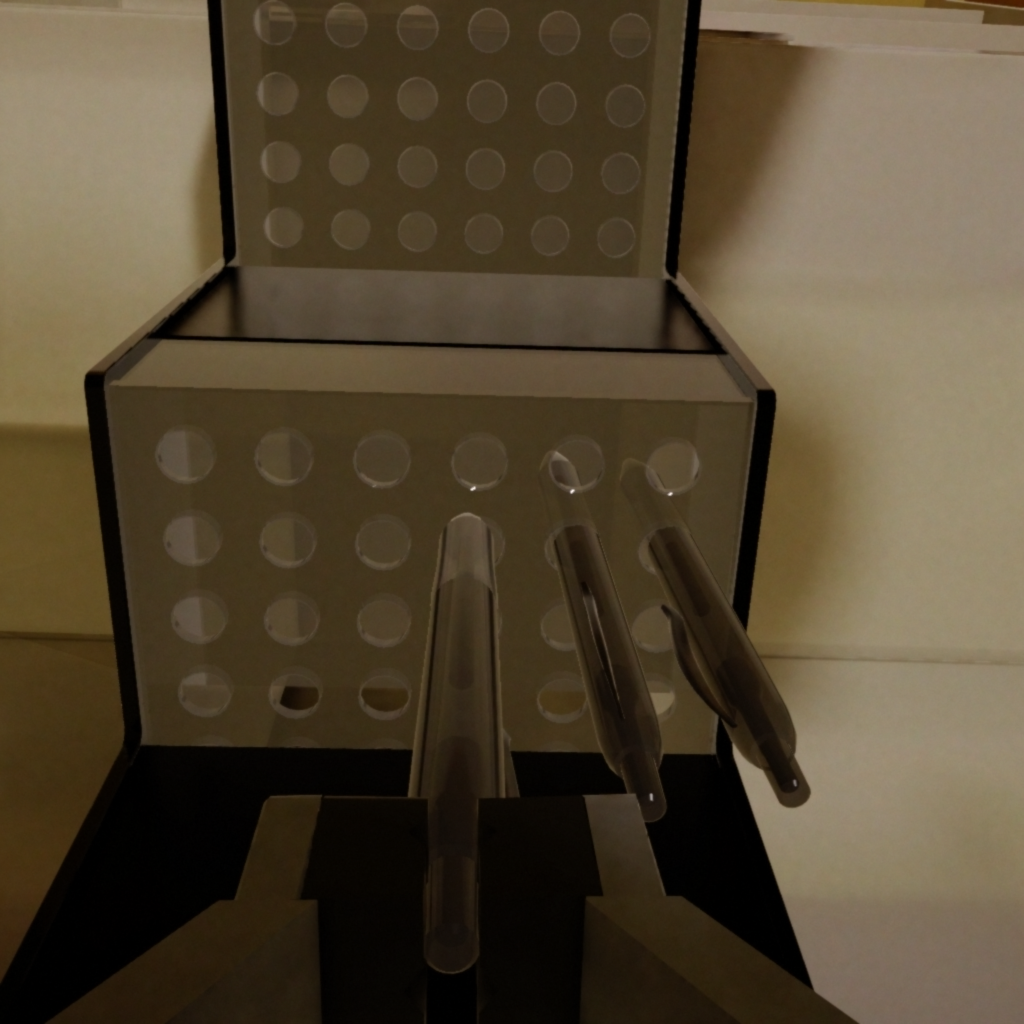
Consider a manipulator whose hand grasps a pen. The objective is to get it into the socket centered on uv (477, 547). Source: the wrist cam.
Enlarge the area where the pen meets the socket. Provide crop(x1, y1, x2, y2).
crop(350, 400, 620, 670)
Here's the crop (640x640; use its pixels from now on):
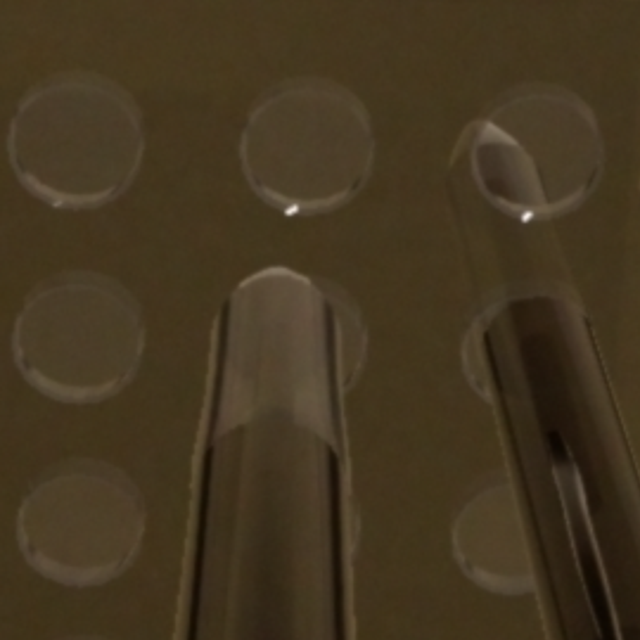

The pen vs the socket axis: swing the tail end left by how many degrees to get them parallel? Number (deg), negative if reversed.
0

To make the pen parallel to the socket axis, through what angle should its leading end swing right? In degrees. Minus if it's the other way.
0

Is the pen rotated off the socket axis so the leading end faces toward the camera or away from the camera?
away

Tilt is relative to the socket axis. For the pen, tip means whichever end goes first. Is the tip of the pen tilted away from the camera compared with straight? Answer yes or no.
yes

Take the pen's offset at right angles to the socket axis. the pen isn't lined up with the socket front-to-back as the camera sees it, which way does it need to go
back, away from the camera

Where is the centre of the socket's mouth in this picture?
[302, 349]

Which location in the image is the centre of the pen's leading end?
[278, 285]

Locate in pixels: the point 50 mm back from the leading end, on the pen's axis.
[271, 469]

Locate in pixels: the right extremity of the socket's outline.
[363, 351]

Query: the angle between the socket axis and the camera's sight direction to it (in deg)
26°

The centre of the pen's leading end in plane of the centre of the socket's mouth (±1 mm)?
no

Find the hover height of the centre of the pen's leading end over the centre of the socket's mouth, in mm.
6 mm

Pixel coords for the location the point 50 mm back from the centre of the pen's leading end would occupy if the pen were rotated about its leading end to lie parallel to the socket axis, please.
[264, 576]
